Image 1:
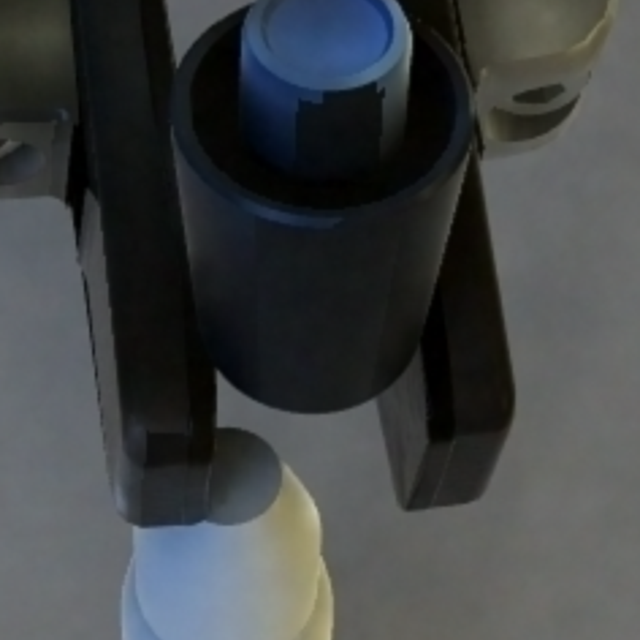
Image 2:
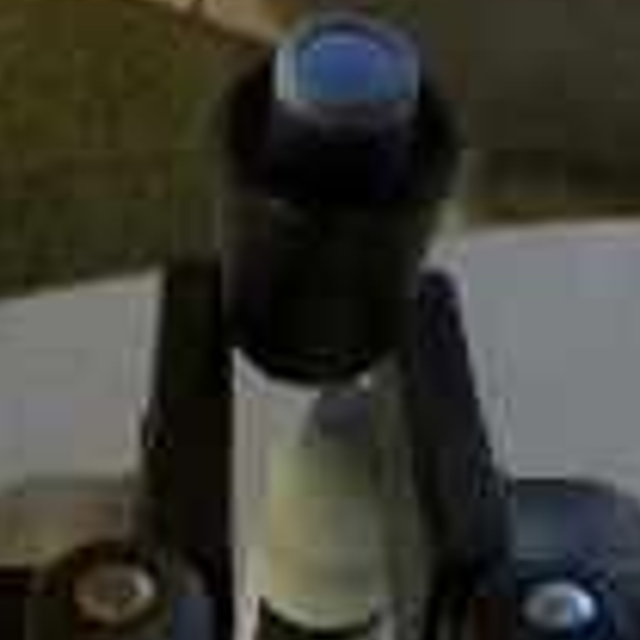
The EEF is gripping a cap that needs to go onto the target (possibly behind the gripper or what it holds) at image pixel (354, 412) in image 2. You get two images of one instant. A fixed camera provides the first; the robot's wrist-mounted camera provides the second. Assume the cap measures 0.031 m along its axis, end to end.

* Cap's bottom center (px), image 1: (309, 324)
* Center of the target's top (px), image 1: (227, 475)
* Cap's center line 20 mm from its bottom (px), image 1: (320, 139)
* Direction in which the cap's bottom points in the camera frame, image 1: [-0.01, 0.60, 0.80]
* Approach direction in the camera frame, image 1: [-0.01, 0.52, 0.85]
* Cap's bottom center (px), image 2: (311, 318)
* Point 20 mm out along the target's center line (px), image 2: (382, 271)
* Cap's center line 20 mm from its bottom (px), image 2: (334, 161)
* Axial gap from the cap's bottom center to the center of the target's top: 16.5 mm
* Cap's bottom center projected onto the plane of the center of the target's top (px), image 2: (294, 431)
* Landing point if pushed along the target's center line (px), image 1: (303, 434)
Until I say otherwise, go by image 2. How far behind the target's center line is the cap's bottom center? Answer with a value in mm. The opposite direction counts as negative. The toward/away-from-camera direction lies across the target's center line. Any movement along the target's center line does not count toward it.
-3.6
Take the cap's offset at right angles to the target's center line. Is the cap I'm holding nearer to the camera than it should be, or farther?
It's nearer than it should be.
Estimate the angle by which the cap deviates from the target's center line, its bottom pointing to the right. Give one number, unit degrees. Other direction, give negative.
0
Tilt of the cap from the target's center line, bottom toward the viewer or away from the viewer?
Away
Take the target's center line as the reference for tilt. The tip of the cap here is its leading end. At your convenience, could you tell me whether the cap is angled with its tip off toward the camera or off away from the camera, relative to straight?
Away
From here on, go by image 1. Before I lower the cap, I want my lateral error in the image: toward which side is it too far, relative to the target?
The right.
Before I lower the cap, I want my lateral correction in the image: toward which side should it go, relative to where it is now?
The left.
